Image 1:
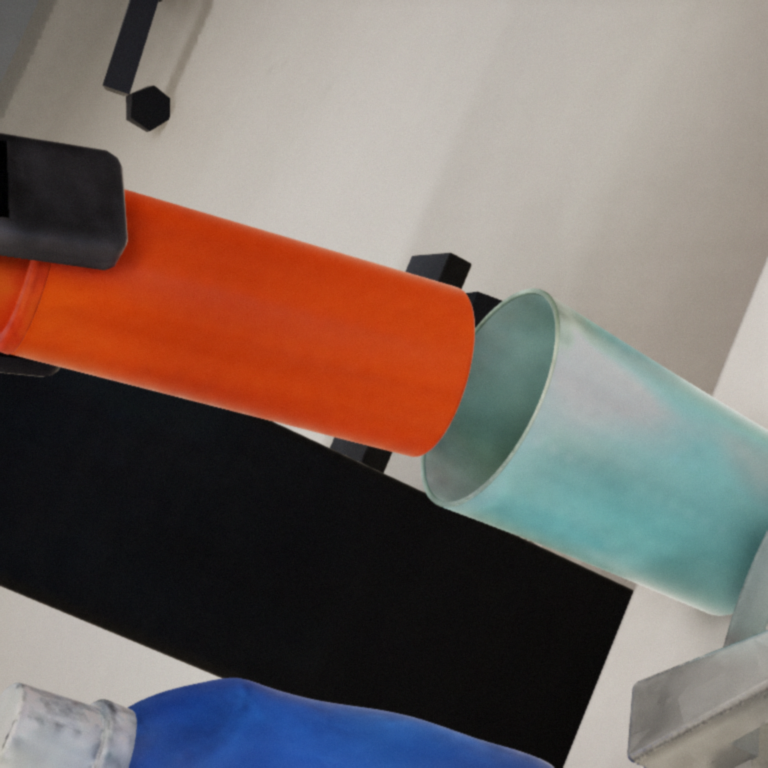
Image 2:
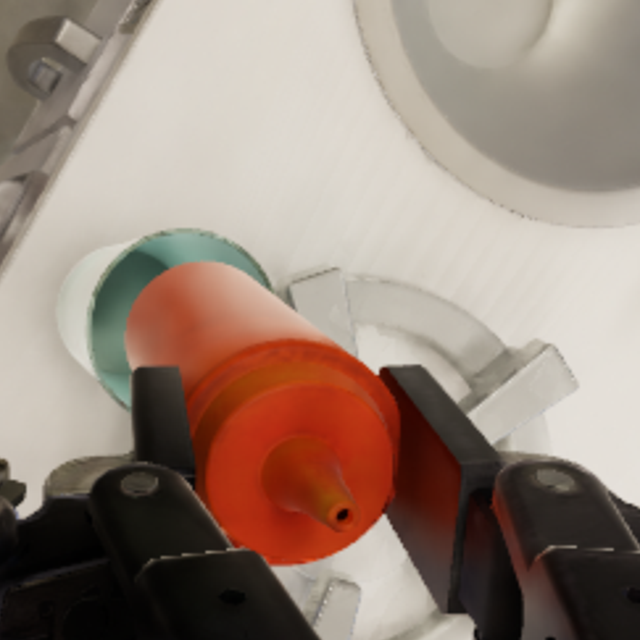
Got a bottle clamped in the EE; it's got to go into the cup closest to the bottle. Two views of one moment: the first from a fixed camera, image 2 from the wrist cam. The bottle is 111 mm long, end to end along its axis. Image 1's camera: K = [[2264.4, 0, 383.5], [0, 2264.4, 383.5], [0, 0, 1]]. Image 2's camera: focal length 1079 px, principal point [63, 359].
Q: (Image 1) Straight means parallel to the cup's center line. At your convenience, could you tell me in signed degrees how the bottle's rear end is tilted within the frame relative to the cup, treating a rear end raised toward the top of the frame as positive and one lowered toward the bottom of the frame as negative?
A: -10°

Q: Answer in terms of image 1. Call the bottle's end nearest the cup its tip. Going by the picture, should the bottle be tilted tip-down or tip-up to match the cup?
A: tip-down

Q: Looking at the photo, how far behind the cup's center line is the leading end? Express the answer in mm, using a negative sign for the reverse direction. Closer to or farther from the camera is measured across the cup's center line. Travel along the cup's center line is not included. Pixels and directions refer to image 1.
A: -0.5

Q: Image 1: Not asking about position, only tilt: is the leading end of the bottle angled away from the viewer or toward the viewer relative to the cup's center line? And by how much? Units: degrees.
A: toward, 1°
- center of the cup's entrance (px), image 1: [487, 396]
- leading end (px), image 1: [437, 372]
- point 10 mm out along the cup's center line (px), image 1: [445, 375]
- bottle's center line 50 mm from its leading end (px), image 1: [196, 306]
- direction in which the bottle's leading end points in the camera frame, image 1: [0.91, 0.25, 0.34]
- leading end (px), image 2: [200, 336]
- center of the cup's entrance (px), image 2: [185, 329]
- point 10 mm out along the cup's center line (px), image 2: [197, 333]
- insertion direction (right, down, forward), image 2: [-0.17, -0.11, 0.98]
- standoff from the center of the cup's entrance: 11.8 mm
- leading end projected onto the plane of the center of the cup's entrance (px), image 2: [185, 331]
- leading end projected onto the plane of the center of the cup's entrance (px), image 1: [487, 397]

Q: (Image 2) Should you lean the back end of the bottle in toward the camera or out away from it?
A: away

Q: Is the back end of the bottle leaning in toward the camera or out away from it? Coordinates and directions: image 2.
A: toward
